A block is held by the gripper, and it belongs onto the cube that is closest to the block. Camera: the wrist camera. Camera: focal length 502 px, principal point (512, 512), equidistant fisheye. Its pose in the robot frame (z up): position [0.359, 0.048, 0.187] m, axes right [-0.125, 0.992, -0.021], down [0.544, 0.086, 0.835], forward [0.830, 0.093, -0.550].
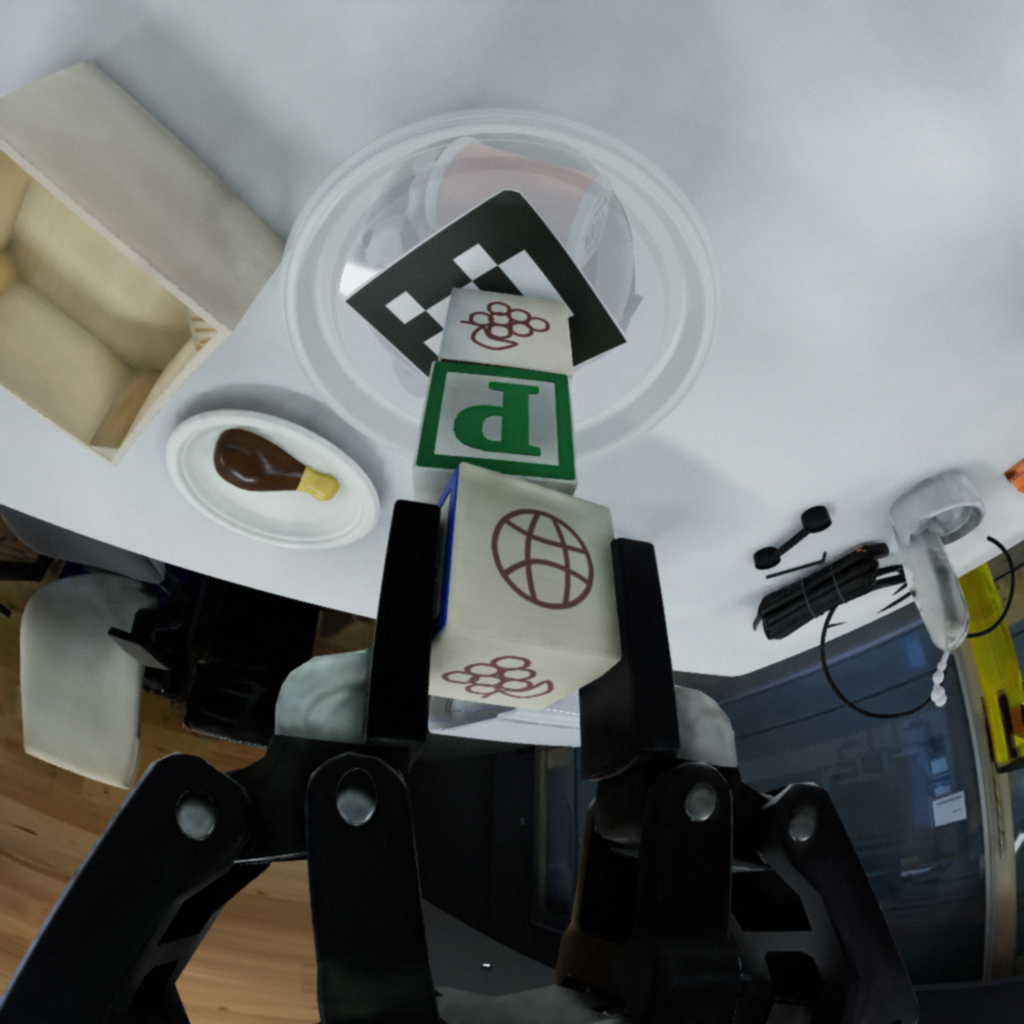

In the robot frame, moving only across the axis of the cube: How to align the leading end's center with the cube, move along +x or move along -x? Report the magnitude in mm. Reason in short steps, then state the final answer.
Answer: Move right ≈ -3.2 mm, along [-0.08, 1.00, 0.00]
Move farther from the camera ≈ 1.9 mm, along [1.00, 0.08, 0.00]
x: -3.2 × -0.08 + 1.9 × 1.0 = 2.2 mm
Answer: 2.2 mm +x
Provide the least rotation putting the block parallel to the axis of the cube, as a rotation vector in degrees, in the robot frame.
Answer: [1, 5, 0]
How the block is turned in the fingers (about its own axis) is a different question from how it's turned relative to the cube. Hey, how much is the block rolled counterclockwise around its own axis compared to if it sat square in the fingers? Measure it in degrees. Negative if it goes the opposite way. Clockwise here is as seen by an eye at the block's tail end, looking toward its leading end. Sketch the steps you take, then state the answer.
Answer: Across its leading end, its midline runs from (431, 510) to (571, 548)
Square in the fingers, that would run from (428, 518) to (577, 541)
So it's rolled about 11° clockwise
Answer: -11
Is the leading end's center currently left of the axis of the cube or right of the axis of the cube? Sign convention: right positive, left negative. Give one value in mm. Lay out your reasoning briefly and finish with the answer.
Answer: Leading end at (505, 530), cube at (488, 520)
Gap along the axis ≈ 3.3 mm
Pushed straight on, it lands at (505, 515)
Its miss has a component of 16.6 px right
Scale that way ≈ 5.12 px/mm
Offset = 16.6 / 5.12 = 3.2 mm
Answer: 3.2
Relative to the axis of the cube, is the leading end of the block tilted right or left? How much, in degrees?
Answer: 1° left
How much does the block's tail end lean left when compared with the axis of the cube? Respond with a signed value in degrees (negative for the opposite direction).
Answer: -1
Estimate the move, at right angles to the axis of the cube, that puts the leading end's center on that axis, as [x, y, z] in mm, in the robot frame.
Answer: [2.1, -3.1, 0.0]
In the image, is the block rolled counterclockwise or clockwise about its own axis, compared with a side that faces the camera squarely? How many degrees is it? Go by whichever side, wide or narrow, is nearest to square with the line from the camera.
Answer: 24° clockwise
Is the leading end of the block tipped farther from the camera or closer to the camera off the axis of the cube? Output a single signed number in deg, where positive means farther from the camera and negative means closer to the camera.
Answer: 5
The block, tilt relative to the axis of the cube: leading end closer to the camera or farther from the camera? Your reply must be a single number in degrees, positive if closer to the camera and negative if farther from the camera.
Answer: -5
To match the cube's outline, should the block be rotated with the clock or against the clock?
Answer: against
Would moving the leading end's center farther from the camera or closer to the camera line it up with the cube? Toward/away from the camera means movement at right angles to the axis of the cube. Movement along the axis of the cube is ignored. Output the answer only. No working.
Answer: farther
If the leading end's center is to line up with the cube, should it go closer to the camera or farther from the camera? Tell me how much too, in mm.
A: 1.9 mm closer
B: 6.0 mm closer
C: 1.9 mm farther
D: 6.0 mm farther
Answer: C
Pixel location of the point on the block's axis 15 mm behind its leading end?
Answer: (504, 600)
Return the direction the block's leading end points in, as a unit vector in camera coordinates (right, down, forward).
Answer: [0.00, -0.78, 0.62]
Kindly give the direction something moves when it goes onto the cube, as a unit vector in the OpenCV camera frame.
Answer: [0.02, -0.83, 0.55]
